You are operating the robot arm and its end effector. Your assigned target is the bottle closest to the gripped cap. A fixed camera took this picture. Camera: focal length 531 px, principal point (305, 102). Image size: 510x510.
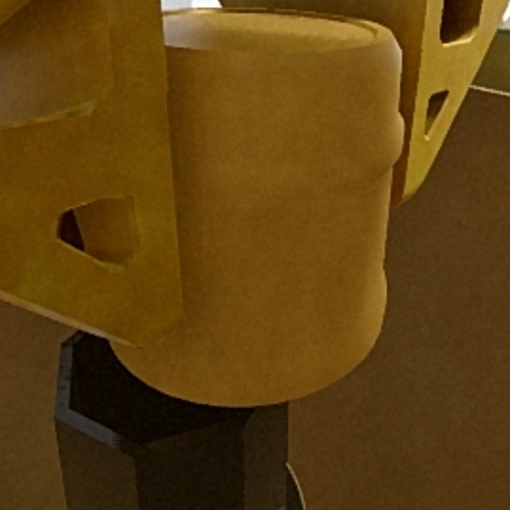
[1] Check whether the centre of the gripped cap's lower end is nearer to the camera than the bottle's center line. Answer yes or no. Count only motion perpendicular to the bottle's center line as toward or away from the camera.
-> No
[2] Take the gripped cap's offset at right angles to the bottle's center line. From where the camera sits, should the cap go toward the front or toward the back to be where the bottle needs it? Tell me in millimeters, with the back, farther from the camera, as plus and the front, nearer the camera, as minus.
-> -1.1 mm
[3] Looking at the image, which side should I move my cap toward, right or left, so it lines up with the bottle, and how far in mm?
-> Left, 9.2 mm
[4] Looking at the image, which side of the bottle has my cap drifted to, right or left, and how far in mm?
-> Right, 9.2 mm
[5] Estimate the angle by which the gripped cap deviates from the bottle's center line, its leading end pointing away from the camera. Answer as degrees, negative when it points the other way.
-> -1
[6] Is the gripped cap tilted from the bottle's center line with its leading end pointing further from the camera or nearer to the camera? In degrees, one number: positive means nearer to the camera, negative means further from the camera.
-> 1
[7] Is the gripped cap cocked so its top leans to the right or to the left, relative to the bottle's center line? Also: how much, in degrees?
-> Right, 1°
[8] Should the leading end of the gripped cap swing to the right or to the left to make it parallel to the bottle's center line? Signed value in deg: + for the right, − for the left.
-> 1
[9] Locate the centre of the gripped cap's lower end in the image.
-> (248, 294)
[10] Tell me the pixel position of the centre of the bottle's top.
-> (174, 348)
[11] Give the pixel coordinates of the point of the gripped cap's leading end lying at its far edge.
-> (239, 226)
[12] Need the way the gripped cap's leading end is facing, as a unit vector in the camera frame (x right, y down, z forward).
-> [-0.04, 0.96, 0.29]
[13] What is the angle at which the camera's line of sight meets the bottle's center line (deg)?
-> 48°
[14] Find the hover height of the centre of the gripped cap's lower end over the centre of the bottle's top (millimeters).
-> 6.1 mm
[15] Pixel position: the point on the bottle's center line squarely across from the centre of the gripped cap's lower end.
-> (172, 307)
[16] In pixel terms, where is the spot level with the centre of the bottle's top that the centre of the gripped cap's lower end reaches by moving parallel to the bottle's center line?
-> (248, 334)
